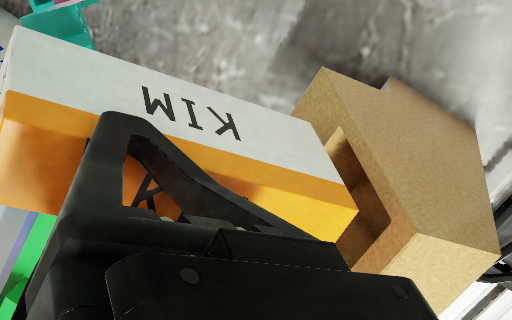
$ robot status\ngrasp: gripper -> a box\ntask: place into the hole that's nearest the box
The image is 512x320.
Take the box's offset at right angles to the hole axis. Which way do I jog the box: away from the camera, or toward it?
toward

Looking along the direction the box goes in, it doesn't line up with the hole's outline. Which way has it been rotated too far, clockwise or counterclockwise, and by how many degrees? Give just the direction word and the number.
counterclockwise 2
